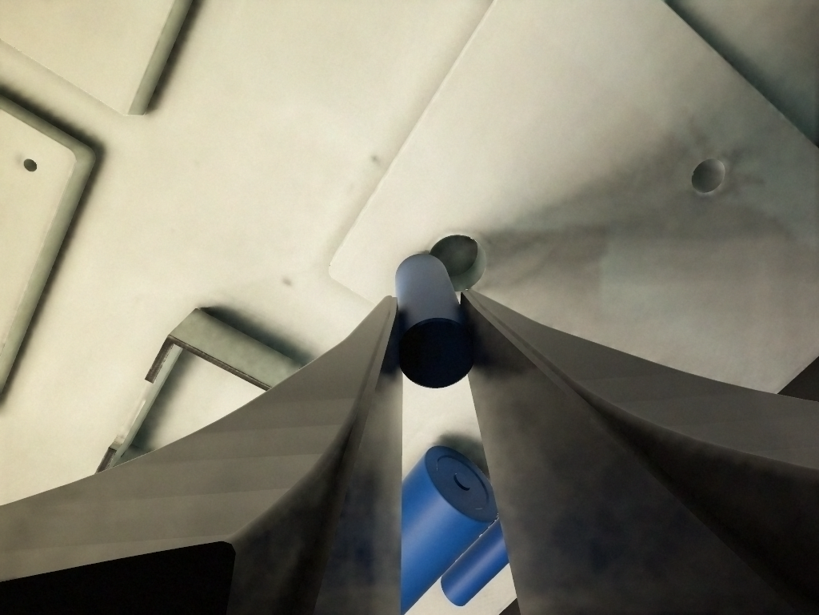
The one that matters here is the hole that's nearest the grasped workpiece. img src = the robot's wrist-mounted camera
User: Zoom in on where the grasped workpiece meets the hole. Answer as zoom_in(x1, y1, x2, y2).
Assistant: zoom_in(300, 210, 520, 430)
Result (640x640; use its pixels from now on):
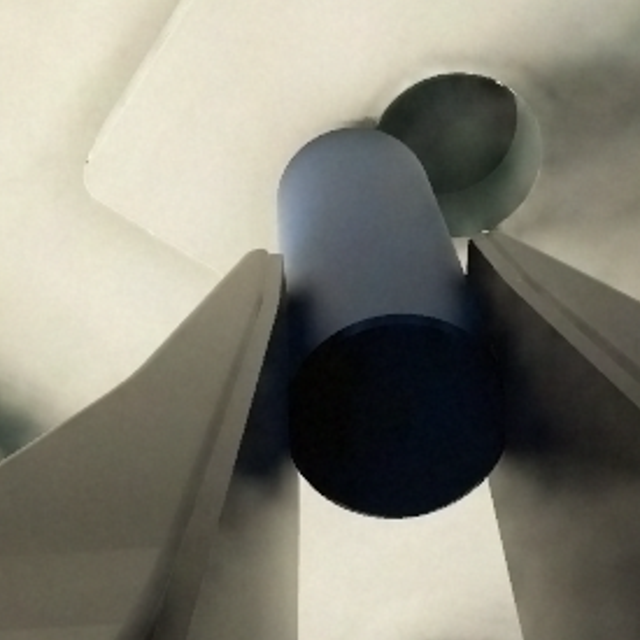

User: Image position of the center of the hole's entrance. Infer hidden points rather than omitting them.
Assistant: [455, 157]

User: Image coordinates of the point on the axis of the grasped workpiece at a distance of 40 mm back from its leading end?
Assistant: [387, 366]

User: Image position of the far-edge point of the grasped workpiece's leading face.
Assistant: [374, 269]

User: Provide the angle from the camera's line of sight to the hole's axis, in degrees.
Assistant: 19°

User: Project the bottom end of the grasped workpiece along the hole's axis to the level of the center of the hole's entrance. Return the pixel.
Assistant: [352, 197]

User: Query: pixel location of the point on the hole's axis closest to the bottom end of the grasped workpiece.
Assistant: [456, 160]

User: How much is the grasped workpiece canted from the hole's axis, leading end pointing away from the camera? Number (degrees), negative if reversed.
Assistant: 1

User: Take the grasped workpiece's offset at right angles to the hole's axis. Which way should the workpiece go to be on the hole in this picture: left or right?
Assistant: right

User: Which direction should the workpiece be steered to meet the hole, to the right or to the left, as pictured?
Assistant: It should be steered to the right.

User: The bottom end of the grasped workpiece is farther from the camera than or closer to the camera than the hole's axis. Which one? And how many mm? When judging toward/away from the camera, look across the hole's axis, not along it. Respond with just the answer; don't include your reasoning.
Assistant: Farther, 1.0 mm

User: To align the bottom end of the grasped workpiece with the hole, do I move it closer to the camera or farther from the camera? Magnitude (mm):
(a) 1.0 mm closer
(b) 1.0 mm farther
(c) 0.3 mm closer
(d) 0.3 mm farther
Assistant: a
